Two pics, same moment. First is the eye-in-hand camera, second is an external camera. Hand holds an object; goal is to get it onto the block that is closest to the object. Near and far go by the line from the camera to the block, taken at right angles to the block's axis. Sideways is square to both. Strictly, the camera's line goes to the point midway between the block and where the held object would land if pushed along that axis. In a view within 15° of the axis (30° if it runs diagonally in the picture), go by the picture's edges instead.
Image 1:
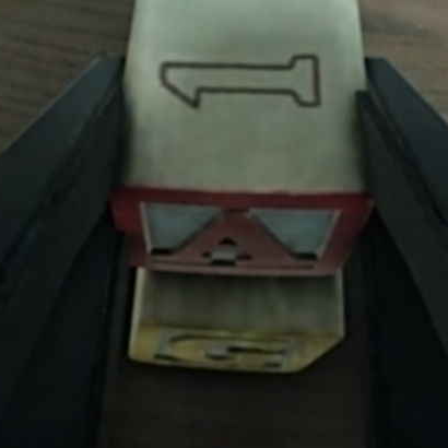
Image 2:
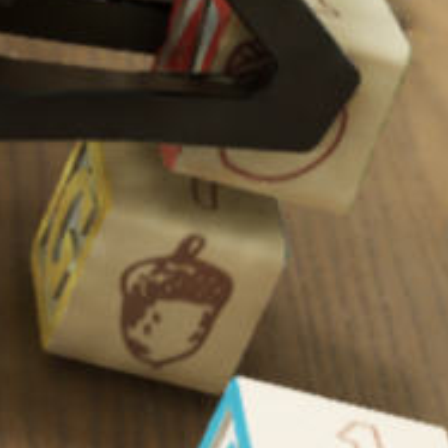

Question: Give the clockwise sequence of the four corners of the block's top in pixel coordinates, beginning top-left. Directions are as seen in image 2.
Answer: (91, 103), (268, 153), (292, 252), (108, 202)
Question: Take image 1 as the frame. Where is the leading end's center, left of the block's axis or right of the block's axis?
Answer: left
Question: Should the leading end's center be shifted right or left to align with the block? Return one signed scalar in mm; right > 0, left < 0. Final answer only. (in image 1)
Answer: +5.5
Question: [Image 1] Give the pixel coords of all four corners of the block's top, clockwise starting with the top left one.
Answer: (161, 142), (337, 160), (345, 336), (142, 324)
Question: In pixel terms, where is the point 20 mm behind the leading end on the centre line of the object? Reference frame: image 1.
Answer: (242, 120)
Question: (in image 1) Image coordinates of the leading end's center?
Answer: (235, 183)
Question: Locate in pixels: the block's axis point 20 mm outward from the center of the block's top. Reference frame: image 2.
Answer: (237, 73)
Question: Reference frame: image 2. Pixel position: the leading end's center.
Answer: (242, 158)
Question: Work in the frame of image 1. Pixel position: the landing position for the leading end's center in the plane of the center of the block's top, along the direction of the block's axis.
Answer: (231, 194)
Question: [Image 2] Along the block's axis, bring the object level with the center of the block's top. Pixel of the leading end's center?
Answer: (232, 179)
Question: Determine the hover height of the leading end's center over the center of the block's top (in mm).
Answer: 4.1 mm
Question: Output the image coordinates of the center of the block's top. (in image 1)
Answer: (248, 239)
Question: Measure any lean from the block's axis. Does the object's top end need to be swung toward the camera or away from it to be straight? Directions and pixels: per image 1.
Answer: The top end needs to be swung away from the camera.
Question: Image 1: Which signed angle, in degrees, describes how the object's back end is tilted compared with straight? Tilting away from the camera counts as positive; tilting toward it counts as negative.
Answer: -4°
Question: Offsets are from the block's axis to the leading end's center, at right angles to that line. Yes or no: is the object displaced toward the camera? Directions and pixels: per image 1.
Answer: No
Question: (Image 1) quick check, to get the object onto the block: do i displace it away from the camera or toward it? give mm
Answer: toward the camera, 6.0 mm
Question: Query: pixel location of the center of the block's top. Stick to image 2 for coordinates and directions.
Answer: (190, 177)
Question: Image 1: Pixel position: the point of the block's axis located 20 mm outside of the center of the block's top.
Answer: (278, 185)
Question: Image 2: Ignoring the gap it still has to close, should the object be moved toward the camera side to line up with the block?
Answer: Yes
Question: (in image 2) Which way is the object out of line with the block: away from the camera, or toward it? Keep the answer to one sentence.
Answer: It is out of line away from the camera.
